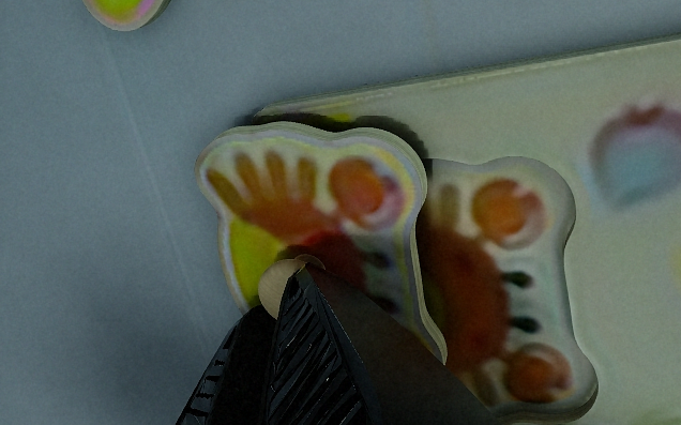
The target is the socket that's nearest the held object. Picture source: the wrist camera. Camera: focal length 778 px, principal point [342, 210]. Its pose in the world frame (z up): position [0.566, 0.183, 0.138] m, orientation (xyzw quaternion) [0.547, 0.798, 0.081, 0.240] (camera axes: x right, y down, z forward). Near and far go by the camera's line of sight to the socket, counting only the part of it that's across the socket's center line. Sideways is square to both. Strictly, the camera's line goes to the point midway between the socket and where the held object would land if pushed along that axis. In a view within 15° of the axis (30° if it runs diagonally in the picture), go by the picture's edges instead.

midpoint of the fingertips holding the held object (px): [295, 293]

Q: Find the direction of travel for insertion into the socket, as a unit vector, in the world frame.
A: [0.00, 0.00, -1.00]
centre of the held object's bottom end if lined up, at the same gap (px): [463, 318]

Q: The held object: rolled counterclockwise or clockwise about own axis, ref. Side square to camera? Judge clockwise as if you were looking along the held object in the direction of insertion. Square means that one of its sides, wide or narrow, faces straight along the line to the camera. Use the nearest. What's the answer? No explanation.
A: counterclockwise

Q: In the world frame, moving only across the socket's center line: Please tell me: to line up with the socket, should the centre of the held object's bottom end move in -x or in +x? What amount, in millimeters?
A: 1 mm -x

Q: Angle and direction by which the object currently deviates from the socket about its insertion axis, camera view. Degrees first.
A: 5° clockwise
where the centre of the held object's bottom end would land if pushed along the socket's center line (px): [336, 251]

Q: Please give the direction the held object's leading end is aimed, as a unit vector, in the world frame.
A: [-0.10, -0.01, -0.99]
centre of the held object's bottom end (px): [327, 263]

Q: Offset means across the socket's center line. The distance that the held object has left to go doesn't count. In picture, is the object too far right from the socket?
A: No

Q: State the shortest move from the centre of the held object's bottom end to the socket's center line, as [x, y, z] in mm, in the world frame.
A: [-1.0, 27.8, 0.0]

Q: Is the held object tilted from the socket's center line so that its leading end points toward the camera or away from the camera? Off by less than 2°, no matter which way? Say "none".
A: toward

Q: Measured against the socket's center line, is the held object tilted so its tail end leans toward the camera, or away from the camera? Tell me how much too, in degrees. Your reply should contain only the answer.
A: 6° away
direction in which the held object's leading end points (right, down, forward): [0.32, -0.48, 0.82]
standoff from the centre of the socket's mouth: 5 mm
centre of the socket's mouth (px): [467, 303]
